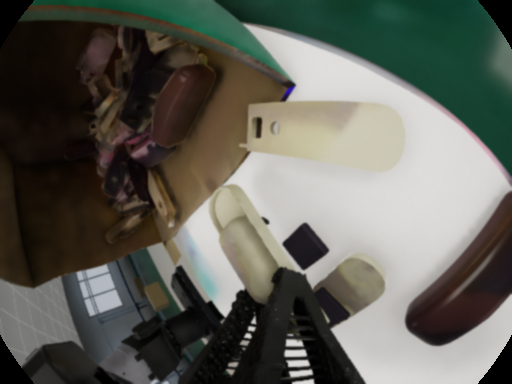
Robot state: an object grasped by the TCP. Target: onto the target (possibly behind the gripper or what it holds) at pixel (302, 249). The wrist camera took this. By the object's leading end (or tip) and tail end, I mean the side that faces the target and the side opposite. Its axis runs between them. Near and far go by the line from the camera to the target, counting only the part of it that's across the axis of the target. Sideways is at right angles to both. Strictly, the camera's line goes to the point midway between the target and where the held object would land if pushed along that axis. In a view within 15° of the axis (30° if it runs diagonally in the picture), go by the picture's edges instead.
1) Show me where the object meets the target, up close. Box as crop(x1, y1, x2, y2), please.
crop(120, 134, 370, 384)
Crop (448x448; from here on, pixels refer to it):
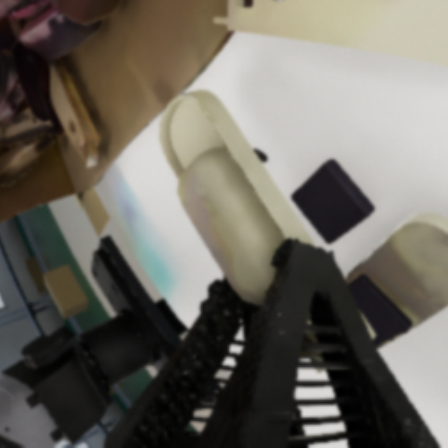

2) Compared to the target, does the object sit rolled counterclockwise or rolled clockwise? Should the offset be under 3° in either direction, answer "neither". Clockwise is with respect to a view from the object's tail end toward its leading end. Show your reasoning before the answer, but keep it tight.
Across its leading end, its midline runs from (183, 103) to (350, 359)
Matched to the target, that would run from (177, 114) to (364, 356)
So it's rolled about 7° clockwise
Final answer: Clockwise

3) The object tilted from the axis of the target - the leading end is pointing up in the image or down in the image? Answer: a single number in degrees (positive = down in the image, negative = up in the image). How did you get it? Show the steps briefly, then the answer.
Leading end at (265, 235)
10 mm back along its center line: (245, 249)
If it were straight, that would be at (244, 248)
The difference has a component of 0.3 px down in the image
At about 3.21 px/mm, that's 0.3 / 3.21 = 0.1 mm
Its tail end leans asin(0.1 / 10) = 1° that way, so its leading end points up in the image
Final answer: -1

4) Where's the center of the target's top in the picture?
(326, 206)

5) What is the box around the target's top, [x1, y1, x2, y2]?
[288, 161, 369, 246]

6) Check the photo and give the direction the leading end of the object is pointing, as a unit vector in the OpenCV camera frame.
[0.68, -0.19, 0.71]

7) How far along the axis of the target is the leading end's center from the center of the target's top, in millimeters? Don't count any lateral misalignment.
33.3 mm

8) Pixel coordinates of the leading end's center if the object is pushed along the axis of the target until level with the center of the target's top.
(320, 197)
